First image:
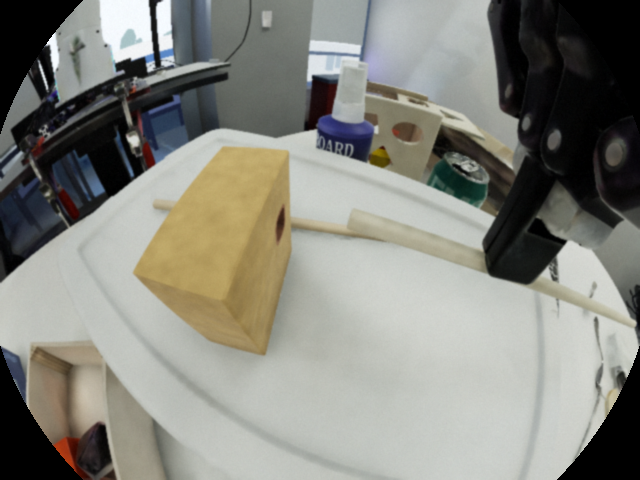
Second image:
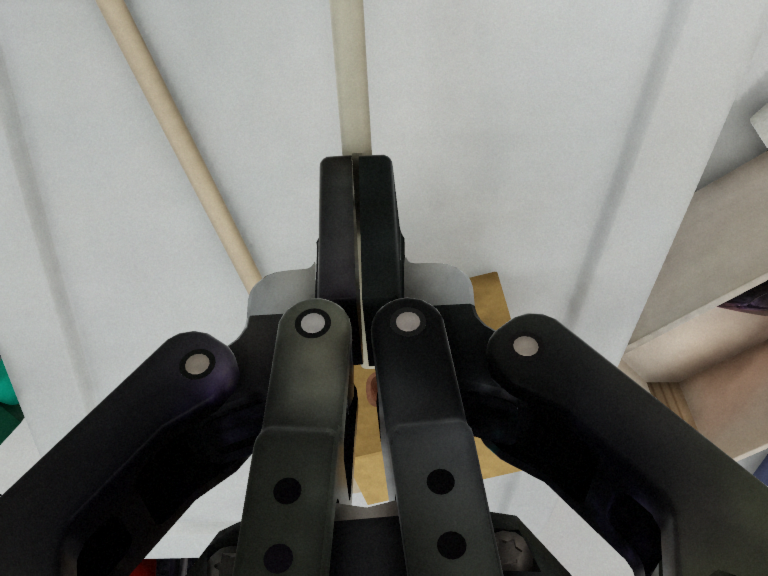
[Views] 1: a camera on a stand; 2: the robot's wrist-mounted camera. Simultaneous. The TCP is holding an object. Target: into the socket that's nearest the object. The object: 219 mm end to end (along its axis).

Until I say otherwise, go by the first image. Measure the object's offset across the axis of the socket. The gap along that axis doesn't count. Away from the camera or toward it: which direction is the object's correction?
Away from the camera.
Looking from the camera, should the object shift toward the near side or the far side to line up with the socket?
Far side
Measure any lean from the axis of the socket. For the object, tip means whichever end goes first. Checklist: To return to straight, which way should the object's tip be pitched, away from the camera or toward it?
The tip should be pitched 8° toward the camera.
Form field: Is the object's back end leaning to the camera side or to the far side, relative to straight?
The back end leans 8° to the camera side.
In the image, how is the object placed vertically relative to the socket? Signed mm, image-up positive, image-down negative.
+5.5 mm
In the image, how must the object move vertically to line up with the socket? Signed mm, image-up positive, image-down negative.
-5.5 mm
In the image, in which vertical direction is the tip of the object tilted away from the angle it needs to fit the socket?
Up
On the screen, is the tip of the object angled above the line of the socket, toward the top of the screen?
Yes
